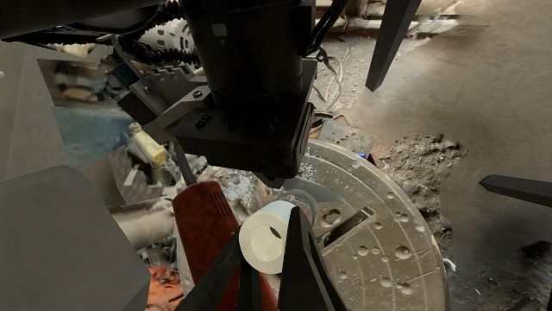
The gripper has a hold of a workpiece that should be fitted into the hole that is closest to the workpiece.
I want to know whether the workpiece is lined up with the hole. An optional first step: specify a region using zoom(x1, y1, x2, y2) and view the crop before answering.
zoom(230, 180, 350, 300)
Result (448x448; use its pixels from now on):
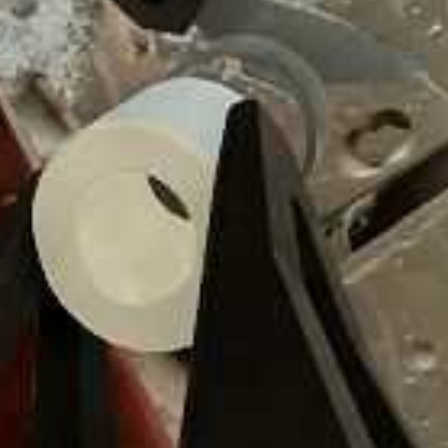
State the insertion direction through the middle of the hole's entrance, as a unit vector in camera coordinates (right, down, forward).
[0.33, 0.00, 0.94]
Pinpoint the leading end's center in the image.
(195, 168)
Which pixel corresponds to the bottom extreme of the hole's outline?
(230, 210)
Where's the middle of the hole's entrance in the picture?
(230, 133)
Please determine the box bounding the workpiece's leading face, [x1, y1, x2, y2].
[111, 76, 286, 260]
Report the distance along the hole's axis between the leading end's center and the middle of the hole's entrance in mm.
33.2 mm
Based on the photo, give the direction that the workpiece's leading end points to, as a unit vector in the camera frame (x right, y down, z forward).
[0.32, 0.00, 0.95]
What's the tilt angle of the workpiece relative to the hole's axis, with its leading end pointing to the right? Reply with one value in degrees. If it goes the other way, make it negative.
-0.4
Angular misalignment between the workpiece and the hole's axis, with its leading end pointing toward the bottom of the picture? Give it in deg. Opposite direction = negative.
0.2
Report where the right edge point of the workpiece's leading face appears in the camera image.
(286, 178)
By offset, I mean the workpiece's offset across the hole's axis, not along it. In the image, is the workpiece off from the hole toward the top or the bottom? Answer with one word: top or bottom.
top
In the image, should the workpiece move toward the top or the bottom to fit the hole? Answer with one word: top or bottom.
bottom
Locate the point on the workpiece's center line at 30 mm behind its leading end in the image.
(137, 231)
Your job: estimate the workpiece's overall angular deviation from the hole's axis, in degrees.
0.4°
